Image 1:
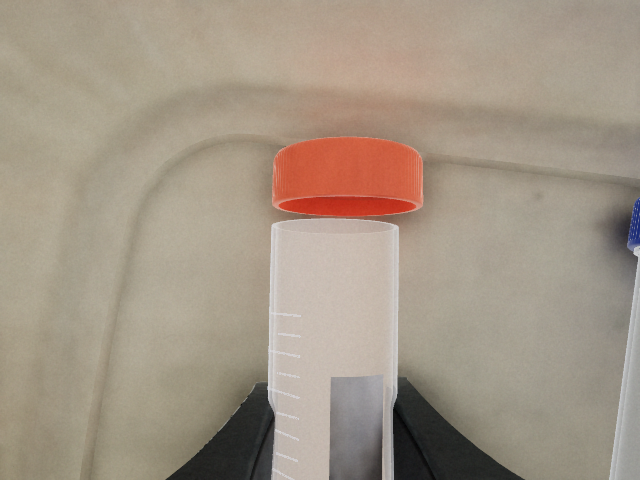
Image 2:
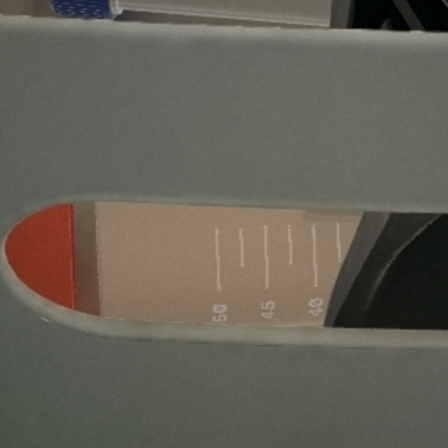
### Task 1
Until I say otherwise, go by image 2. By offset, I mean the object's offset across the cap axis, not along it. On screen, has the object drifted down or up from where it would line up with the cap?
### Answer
Down

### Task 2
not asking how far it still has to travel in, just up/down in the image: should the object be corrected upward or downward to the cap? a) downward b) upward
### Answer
b

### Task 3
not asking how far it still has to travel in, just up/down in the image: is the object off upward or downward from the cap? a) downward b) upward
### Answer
a

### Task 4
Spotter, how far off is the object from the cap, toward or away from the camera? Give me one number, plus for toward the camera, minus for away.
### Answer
+0.7 mm

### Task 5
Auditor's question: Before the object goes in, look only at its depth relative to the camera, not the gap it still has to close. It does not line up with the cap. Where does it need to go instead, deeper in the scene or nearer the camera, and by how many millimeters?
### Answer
Deeper in the scene, 0.7 mm

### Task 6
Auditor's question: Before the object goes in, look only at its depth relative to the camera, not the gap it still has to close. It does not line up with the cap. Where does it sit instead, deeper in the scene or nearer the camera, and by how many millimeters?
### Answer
Nearer the camera, 0.7 mm
